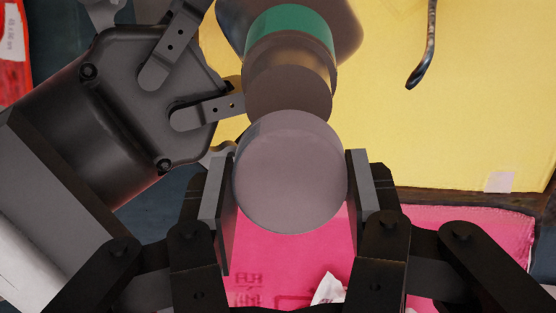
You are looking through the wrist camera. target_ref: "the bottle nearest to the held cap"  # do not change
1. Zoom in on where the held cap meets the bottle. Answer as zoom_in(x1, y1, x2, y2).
zoom_in(150, 30, 380, 260)
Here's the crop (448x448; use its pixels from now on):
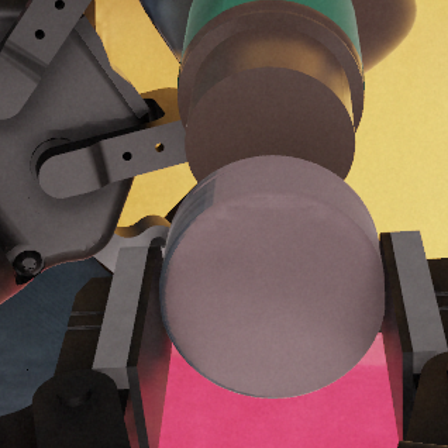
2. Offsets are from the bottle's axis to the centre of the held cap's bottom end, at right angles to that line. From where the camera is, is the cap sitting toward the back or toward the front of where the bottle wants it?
back
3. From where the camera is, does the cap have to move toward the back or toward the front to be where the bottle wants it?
front
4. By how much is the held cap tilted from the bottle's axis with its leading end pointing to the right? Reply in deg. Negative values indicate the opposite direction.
0
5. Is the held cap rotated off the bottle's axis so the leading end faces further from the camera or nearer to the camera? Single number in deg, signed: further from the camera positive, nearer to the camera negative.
10
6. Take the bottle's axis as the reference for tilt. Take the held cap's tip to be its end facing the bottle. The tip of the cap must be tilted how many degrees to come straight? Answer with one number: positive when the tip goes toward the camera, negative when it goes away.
+10°
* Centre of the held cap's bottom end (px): x=272, y=256
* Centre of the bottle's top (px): x=269, y=146
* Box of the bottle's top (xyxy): [184, 66, 355, 220]
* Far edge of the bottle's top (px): x=270, y=220
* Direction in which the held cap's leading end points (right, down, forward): [0.02, -0.37, 0.93]
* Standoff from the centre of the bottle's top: 11.2 mm
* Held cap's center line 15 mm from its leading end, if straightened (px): x=273, y=302
